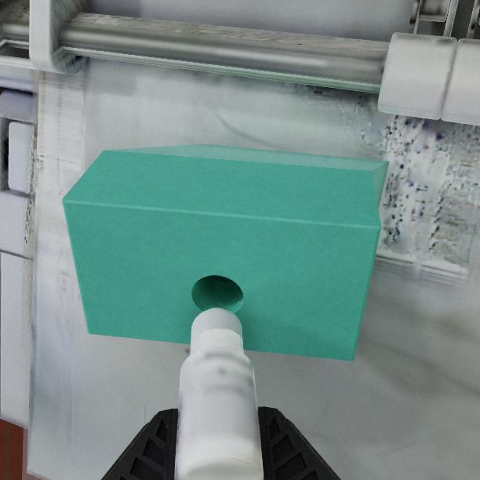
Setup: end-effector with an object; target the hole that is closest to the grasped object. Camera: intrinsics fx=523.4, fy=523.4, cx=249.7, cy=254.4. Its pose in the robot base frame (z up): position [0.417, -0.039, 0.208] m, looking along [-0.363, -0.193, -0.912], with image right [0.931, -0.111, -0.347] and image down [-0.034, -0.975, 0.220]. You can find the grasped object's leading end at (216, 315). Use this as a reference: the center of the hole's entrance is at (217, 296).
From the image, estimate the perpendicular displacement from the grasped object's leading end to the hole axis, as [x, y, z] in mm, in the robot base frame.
[1.0, 4.1, 1.5]

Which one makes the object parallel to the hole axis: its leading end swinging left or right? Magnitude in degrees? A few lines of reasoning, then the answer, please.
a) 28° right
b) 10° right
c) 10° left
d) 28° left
Leading end at (216, 315)
30 mm back along its center line: (217, 399)
If it were straight, that would be at (196, 397)
The difference has a component of 21.6 px right
At about 4.17 px/mm, that's 21.6 / 4.17 = 5.2 mm
Its tail end leans asin(5.2 / 30) = 10° that way, so its leading end points left
Answer: b

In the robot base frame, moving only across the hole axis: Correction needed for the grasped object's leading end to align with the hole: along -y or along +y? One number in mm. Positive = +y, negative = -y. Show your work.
Move right ≈ -1.0 mm, along [0.88, -0.35, -0.32]
Move to the far side ≈ -4.4 mm, along [-0.44, -0.86, -0.27]
y: -1.0 × -0.35 + -4.4 × -0.86 = 4.1 mm
Answer: +4.1

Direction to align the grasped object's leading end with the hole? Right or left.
Left

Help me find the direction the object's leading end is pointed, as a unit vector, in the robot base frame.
[-0.33, 0.42, -0.84]

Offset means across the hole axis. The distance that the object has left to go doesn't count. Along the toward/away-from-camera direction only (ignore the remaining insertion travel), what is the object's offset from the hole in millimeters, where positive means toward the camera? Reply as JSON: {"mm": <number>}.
{"mm": -4.4}

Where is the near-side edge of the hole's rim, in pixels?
(222, 276)

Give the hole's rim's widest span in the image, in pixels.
53

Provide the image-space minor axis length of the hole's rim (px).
40

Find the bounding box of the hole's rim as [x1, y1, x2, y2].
[191, 275, 243, 316]

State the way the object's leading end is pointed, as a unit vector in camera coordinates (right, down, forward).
[-0.06, -0.58, 0.81]

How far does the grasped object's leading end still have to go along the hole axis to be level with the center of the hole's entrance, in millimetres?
3.0 mm

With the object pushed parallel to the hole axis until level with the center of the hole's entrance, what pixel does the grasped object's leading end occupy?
(218, 308)

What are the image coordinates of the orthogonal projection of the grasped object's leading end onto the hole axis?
(215, 303)
